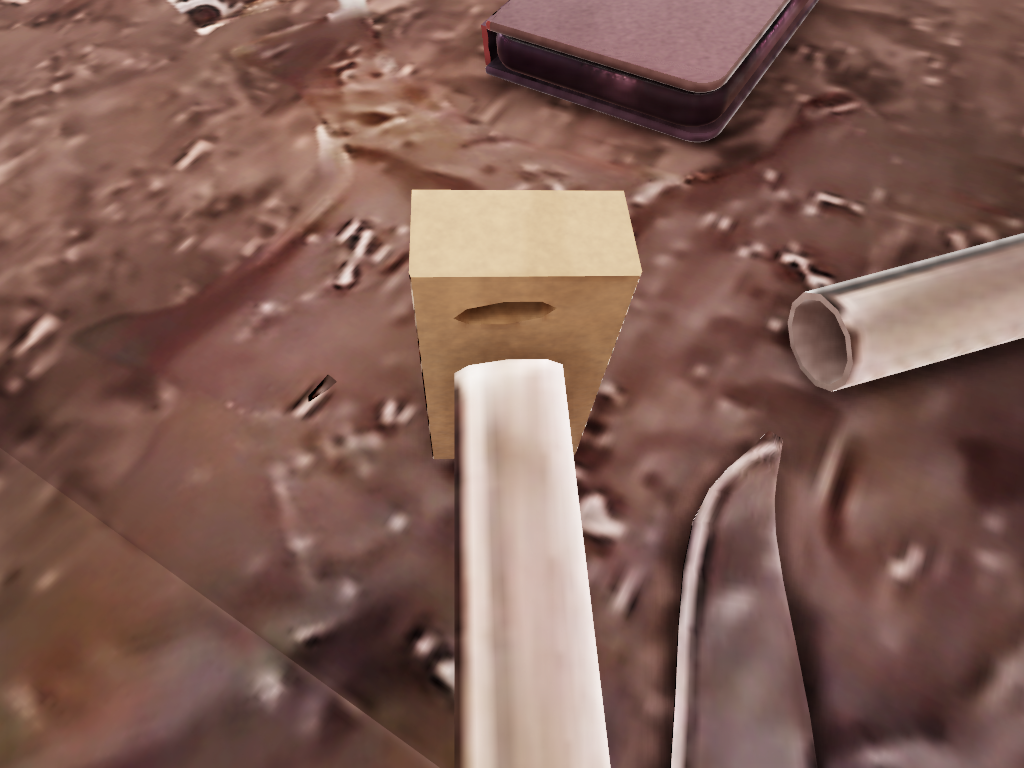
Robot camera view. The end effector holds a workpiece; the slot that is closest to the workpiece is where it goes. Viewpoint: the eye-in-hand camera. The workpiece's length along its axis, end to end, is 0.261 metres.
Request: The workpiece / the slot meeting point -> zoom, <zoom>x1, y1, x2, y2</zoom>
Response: <zoom>240, 130, 780, 670</zoom>
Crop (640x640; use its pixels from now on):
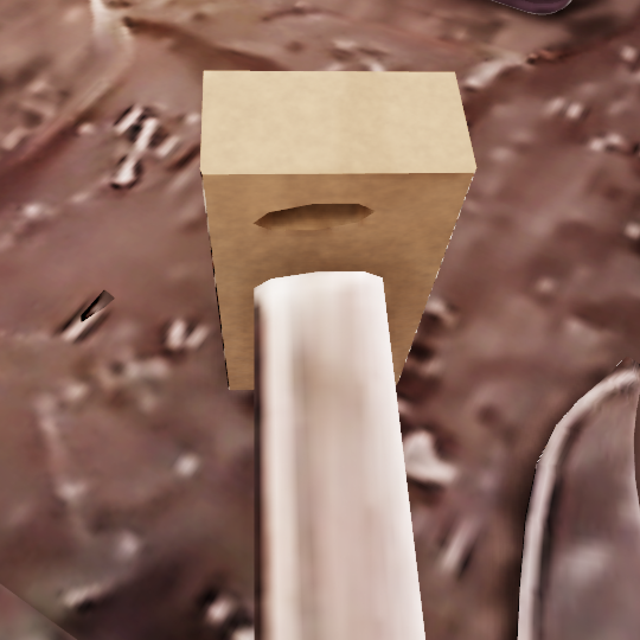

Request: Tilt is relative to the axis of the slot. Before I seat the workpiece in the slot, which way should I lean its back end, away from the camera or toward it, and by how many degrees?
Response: Away from the camera, by 2 degrees.

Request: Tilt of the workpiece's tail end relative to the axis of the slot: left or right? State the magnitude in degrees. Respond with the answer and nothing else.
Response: 0°

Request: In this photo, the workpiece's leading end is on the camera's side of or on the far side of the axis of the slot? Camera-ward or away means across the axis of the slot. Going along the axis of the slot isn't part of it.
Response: Camera's side

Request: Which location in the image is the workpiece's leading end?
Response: x=318, y=283

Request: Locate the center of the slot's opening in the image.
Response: x=314, y=217

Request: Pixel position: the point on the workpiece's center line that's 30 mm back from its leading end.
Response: x=335, y=571

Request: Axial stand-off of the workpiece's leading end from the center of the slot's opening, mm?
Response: 11.5 mm

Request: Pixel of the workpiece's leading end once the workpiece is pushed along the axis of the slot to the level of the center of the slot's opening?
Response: x=312, y=199
